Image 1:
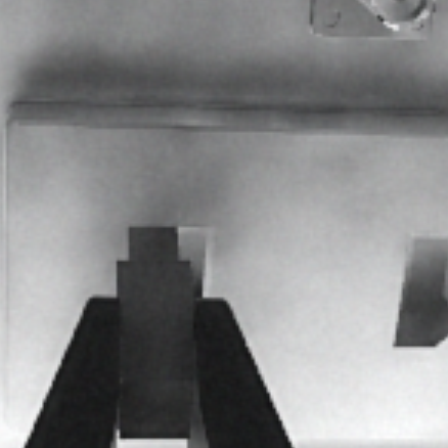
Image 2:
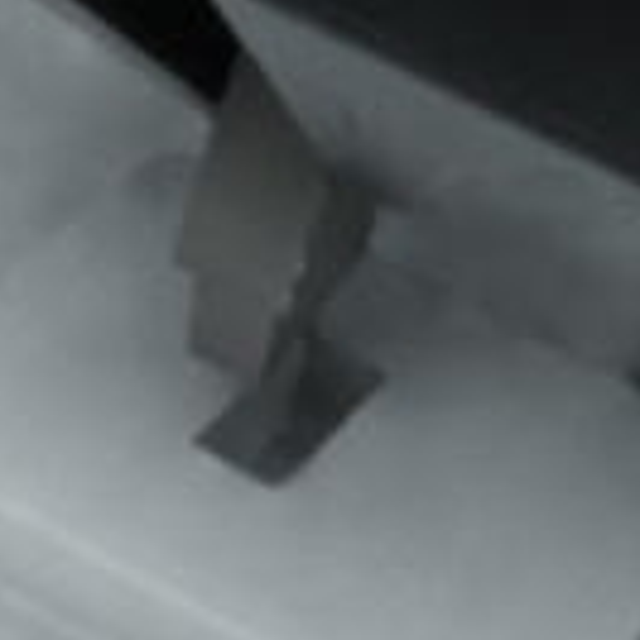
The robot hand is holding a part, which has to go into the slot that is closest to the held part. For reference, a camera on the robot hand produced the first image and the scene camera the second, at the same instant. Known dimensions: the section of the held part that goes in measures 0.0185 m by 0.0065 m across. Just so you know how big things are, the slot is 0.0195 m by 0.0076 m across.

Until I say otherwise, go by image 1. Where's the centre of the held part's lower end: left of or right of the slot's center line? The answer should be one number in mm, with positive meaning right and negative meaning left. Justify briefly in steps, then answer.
Leading end at (152, 281), slot at (184, 290)
Gap along the axis ≈ 5.6 mm
Pushed straight in, it lands at (150, 265)
Its miss has a component of 30.8 px left
Scale that way ≈ 7.03 px/mm
Offset = 30.8 / 7.03 = 4.4 mm
Answer: -4.4
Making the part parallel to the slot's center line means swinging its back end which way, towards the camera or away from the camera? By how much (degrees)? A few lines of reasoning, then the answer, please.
Leading end at (152, 281)
20 mm back along its center line: (155, 379)
If it were straight, that would be at (157, 352)
The difference has a component of 28.3 px away from the camera
At about 7.06 px/mm, that's 28.3 / 7.06 = 4.0 mm
Its back end leans asin(4.0 / 20) = 12° that way, so its leading end points towards the camera
Answer: towards, 12 degrees
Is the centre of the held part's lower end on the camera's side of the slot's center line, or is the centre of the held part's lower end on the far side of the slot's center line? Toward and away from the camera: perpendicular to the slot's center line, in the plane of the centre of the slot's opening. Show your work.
Image 1: leading end at (152, 281), slot at (184, 290)
Image 2: leading end at (279, 298), slot at (294, 406)
Let g be the gap along the axis, d the offset away from image 1's camera, and s the offset to the right in image 1
s ≈ -4.4 mm
In image 1 it looks -1.8 mm out along the axis: 0.44 g + 0.9 d + 0.03 s = -1.8
In image 2 it looks 7.6 mm out along the axis: 0.81 g - 0.58 d - 0.09 s = 7.6
Solving: g = 5.6 mm, d = -4.6 mm
Answer: camera's side
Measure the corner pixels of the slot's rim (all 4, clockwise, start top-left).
(161, 226), (215, 228), (206, 350), (154, 349)
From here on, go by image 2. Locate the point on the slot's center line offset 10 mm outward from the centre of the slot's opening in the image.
(327, 302)
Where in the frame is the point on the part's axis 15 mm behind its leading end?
(307, 150)
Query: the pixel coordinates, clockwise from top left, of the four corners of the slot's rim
(190, 441), (310, 331), (392, 374), (278, 488)
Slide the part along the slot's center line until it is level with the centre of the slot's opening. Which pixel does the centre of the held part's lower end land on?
(262, 355)
